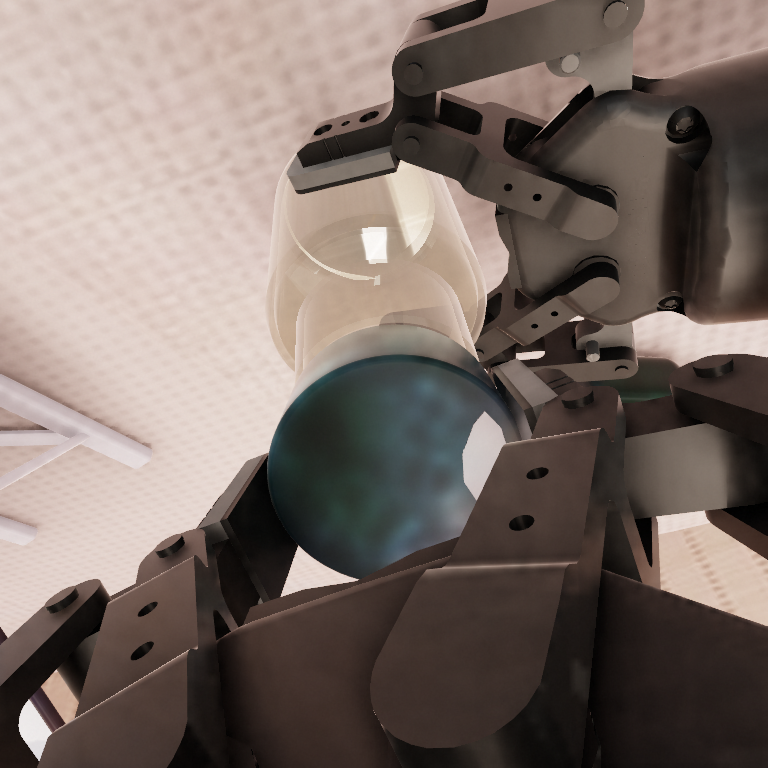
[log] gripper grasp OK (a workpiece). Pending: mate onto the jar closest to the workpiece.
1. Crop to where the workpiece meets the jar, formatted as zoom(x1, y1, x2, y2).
zoom(210, 220, 570, 580)
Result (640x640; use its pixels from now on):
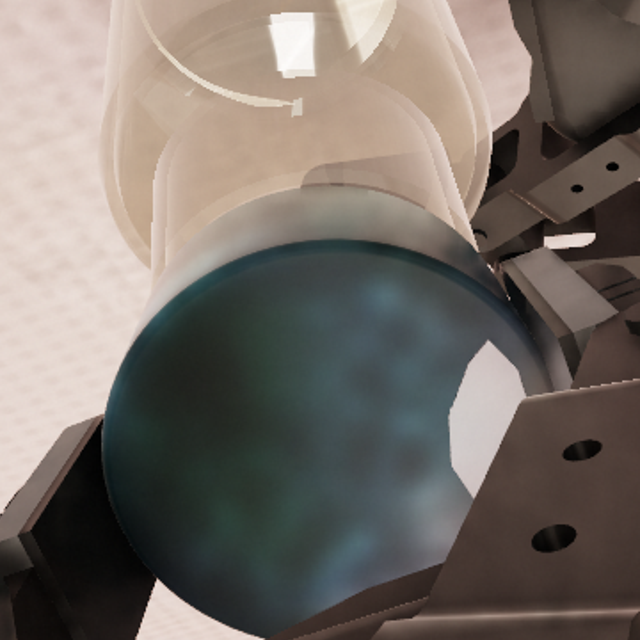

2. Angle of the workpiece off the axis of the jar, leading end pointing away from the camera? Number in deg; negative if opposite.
26

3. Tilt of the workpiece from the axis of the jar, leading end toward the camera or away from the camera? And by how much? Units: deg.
26° away

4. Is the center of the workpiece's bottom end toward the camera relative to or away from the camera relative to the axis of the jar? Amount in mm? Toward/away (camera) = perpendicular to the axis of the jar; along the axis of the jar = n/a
0.8 mm away

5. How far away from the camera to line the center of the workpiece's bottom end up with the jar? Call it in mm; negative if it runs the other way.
-0.8

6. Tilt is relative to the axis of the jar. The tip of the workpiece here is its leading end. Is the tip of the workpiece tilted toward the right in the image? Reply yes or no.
yes

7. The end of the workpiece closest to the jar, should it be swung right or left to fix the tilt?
It should be swung left.

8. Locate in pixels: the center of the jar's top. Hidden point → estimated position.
(317, 300)

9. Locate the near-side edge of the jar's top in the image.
(298, 170)

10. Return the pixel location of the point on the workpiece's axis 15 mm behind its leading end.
(330, 416)

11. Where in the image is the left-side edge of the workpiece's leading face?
(139, 396)

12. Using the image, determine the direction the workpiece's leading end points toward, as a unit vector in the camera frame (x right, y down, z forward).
[-0.01, -0.35, 0.94]

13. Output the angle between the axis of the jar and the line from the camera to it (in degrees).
47

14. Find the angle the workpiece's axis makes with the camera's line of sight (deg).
25

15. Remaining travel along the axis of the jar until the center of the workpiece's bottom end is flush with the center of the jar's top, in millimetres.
14.6 mm

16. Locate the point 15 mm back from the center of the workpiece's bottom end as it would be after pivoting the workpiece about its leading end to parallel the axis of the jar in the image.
(338, 451)

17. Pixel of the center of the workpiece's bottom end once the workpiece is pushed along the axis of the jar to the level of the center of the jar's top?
(316, 303)
